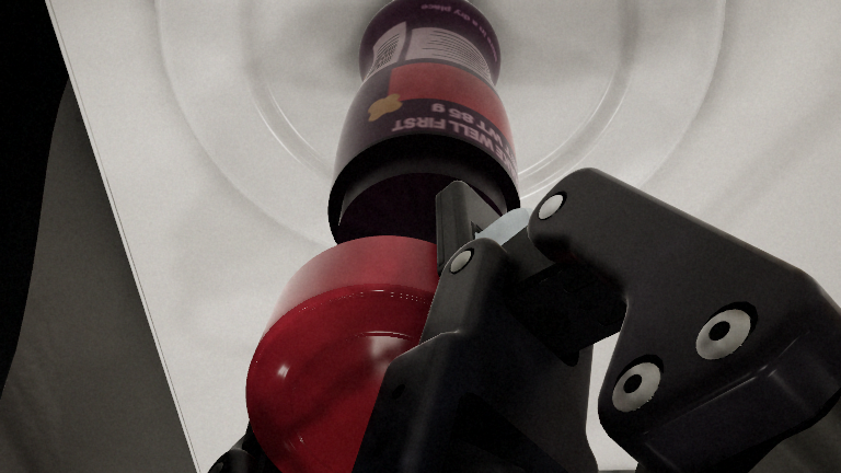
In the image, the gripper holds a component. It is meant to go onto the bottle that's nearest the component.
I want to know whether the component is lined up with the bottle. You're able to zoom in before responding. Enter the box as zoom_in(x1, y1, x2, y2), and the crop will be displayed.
zoom_in(130, 20, 570, 460)
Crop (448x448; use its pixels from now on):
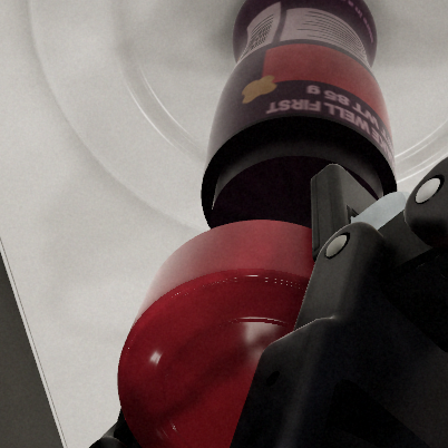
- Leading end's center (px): (265, 332)
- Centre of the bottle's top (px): (298, 229)
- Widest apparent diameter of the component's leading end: 249 px
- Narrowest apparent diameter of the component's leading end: 213 px
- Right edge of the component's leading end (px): (390, 341)
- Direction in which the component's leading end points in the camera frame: [0.04, -0.41, 0.91]
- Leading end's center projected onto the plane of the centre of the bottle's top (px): (274, 216)
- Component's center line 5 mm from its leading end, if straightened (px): (264, 350)
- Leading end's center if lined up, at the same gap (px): (294, 346)
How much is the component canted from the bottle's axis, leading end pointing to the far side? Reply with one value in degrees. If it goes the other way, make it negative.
13.1
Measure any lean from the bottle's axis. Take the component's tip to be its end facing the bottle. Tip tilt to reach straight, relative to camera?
13.1° toward the camera.
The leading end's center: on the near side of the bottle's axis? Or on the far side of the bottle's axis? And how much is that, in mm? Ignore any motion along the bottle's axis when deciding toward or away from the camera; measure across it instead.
3.5 mm to the near side
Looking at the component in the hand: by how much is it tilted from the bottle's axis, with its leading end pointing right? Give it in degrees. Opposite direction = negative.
1.7
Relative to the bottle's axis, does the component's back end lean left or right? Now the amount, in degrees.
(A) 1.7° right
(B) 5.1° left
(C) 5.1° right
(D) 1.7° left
D
